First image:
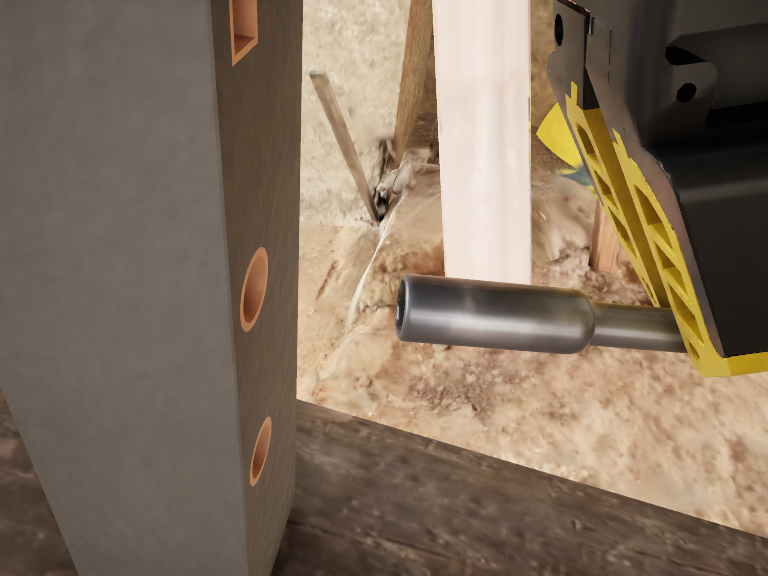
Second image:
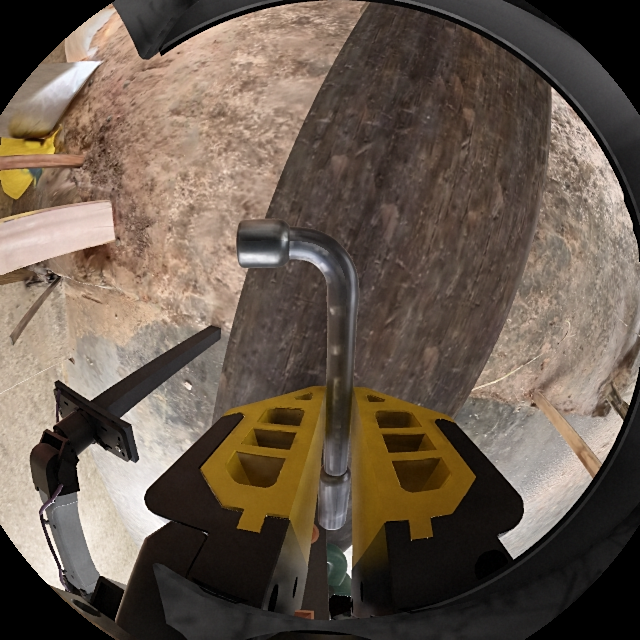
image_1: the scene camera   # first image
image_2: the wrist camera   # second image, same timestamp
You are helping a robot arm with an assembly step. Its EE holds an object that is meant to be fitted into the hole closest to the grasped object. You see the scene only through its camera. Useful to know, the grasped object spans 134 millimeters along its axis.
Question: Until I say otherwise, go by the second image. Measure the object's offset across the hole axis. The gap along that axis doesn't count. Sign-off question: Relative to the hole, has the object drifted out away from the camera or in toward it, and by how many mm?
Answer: In toward the camera, 6.6 mm
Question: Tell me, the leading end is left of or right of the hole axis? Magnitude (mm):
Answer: right, 11.9 mm
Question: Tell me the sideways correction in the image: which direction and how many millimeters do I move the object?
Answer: Left, 11.9 mm
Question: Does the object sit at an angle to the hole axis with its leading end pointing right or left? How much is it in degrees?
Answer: right, 12 degrees
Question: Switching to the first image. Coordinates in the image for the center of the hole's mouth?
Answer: (254, 289)
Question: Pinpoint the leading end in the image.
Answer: (399, 307)
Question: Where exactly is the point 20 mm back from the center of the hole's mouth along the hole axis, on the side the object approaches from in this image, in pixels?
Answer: (340, 304)
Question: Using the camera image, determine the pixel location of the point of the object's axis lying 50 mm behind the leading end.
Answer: (630, 323)
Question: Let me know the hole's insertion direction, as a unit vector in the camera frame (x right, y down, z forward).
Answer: [-0.98, -0.17, 0.06]
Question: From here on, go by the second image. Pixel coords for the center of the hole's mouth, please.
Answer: (303, 532)
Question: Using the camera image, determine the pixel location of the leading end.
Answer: (331, 520)
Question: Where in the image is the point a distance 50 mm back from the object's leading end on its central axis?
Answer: (334, 450)
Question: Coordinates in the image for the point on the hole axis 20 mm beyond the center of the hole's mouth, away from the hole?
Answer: (309, 516)
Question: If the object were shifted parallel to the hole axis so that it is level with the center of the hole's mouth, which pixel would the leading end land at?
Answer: (318, 546)
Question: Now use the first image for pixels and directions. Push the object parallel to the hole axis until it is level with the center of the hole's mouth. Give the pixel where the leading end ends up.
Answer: (239, 278)
